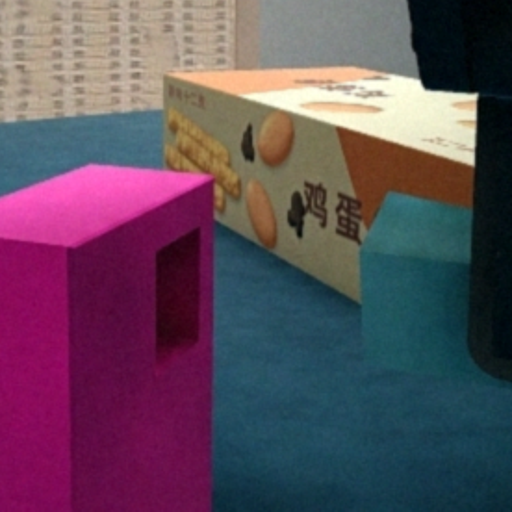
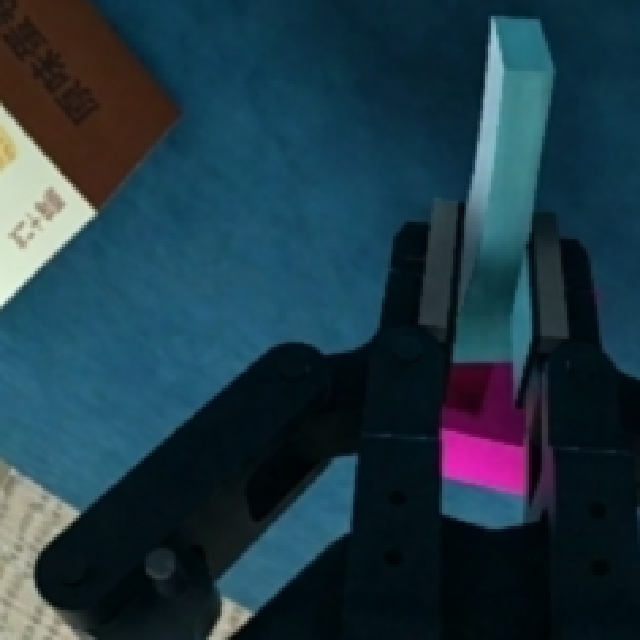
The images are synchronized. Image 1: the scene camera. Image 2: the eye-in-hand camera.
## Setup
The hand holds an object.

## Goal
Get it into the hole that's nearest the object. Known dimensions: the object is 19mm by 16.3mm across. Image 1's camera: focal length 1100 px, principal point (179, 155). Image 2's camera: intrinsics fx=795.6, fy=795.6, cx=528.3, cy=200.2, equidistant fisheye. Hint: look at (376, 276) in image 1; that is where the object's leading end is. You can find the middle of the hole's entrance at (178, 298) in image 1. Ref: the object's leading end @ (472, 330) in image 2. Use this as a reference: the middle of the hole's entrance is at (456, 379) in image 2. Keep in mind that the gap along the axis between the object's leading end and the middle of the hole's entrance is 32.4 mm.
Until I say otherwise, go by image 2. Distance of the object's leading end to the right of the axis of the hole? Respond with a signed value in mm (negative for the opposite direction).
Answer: +3
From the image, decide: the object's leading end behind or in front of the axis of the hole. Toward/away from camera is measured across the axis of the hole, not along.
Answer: In front
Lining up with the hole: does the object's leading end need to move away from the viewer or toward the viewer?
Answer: Away
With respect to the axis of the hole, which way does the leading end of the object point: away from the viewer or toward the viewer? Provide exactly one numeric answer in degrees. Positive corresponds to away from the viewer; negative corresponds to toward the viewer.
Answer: -1
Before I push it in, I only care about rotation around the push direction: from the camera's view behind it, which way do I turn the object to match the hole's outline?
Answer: Clockwise
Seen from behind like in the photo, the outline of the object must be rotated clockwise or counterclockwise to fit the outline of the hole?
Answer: clockwise
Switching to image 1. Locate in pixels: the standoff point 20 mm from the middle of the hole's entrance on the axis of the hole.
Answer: (299, 315)
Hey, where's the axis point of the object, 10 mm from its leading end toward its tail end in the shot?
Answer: (447, 286)
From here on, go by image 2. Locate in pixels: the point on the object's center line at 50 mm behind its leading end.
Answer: (495, 160)
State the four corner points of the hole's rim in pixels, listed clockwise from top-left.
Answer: (435, 345), (495, 359), (479, 415), (416, 400)
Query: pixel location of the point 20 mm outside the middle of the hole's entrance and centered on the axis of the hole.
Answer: (461, 333)
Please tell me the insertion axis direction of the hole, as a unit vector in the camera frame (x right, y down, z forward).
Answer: [-0.13, 0.76, 0.64]
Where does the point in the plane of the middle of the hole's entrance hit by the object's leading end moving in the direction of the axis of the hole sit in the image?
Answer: (463, 408)
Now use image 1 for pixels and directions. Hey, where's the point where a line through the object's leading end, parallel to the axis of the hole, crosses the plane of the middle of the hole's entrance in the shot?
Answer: (168, 251)
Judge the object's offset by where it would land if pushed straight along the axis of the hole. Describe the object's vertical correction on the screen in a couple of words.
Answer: Move it down
